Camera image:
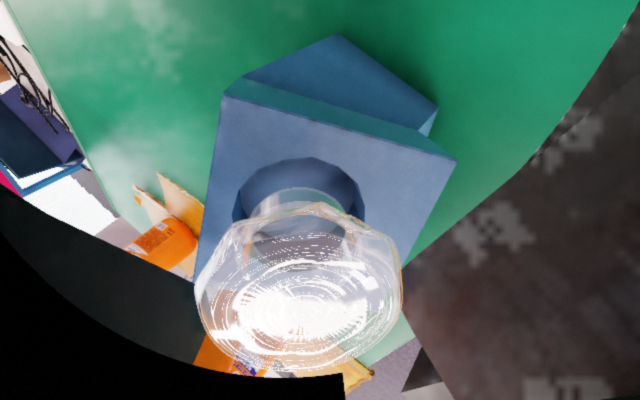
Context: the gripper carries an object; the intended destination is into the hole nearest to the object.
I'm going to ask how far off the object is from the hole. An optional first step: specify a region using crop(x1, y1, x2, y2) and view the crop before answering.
crop(100, 60, 390, 350)
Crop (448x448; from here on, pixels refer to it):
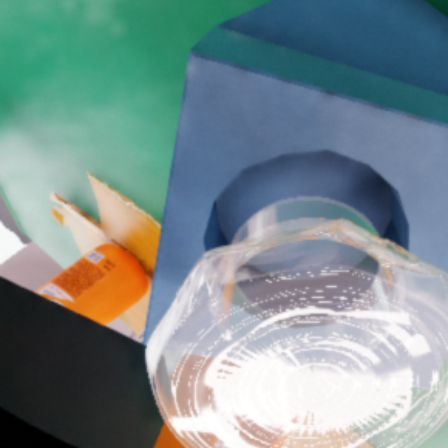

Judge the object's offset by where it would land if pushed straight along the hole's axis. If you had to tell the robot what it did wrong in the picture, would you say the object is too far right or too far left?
I'd say it's too far left.

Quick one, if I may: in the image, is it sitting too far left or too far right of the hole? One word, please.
left

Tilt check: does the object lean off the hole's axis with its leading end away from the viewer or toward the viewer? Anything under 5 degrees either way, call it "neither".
neither

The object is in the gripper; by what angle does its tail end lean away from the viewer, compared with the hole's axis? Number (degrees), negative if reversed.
3

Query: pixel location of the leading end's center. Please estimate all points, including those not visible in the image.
(307, 264)

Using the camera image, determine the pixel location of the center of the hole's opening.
(309, 248)

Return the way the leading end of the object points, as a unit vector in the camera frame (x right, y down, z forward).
[-0.10, -0.51, 0.85]

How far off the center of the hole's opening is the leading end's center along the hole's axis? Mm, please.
8.2 mm

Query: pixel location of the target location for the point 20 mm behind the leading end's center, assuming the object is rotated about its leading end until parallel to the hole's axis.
(310, 312)

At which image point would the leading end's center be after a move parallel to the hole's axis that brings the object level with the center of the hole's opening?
(305, 248)
